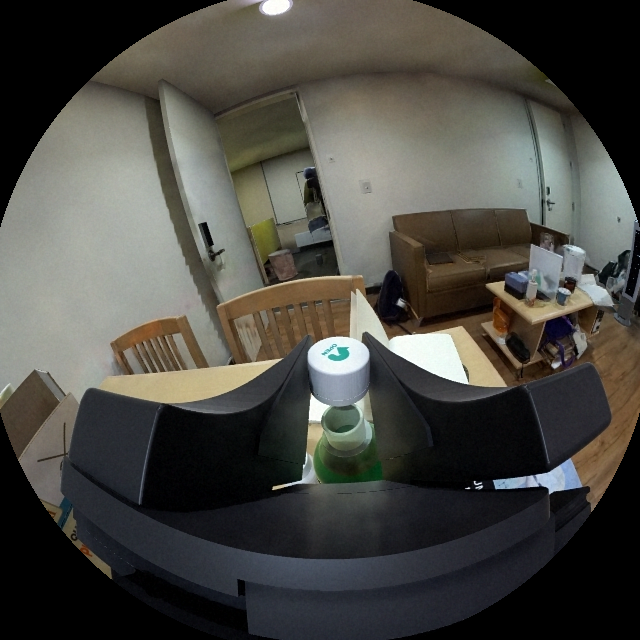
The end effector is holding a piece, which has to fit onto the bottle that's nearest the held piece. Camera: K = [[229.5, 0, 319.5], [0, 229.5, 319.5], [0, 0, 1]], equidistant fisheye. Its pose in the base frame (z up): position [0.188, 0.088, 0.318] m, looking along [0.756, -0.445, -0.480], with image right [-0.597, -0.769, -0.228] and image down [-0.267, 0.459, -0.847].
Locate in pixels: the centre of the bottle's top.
(341, 417)
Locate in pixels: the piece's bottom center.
(339, 384)
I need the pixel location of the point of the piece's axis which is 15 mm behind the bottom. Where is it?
(338, 362)
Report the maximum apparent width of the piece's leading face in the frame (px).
59 px
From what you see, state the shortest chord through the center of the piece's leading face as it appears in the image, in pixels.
41 px
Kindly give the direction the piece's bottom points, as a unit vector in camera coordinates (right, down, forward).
[0.07, 0.88, 0.48]
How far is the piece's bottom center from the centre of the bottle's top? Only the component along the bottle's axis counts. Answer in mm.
25.4 mm
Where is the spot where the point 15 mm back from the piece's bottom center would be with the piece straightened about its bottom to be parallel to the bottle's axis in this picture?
(333, 363)
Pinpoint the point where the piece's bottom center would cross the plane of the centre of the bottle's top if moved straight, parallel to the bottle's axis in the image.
(346, 412)
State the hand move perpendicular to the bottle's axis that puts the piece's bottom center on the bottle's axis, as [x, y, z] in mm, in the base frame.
[-0.6, 4.5, 0.0]
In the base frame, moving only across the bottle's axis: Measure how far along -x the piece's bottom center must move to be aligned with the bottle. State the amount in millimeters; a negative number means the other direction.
+0.6
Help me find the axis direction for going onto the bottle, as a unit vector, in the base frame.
[0.00, 0.00, -1.00]
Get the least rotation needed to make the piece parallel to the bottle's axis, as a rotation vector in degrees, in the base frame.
[-8, 5, 0]
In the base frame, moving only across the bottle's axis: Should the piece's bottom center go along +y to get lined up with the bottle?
yes
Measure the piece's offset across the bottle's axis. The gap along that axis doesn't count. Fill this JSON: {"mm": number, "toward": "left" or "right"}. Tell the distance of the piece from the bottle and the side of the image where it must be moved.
{"mm": 3.6, "toward": "left"}
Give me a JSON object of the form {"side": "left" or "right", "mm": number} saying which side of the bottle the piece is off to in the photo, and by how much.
{"side": "right", "mm": 3.6}
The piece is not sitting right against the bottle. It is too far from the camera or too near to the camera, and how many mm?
Too far from the camera, by 2.8 mm.
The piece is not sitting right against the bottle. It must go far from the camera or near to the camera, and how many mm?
Near to the camera, by 2.8 mm.
